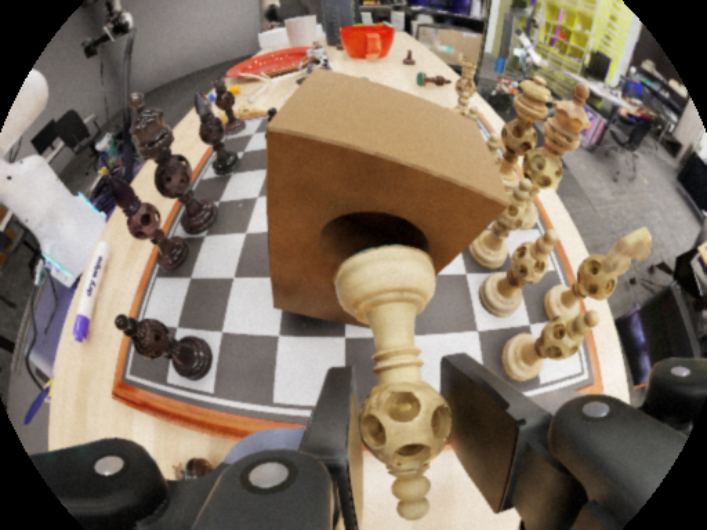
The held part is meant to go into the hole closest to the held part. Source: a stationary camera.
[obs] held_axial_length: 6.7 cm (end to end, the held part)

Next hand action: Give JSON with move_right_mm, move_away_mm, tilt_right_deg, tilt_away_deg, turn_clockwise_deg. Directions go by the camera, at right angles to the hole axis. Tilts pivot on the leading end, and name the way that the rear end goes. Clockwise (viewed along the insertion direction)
{"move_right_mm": -3.7, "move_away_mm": -2.0, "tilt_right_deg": -12, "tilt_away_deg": 2, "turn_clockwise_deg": 0}

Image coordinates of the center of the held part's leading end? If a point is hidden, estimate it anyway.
(383, 273)

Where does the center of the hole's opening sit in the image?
(373, 249)

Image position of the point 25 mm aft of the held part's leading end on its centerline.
(397, 357)

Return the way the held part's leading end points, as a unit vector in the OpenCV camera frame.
[-0.09, -0.83, 0.55]

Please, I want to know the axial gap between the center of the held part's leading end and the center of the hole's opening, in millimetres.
6.6

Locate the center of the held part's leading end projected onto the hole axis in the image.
(371, 268)

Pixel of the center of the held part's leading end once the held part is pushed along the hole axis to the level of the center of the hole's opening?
(385, 254)

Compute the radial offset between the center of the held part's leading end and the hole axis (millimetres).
4.2
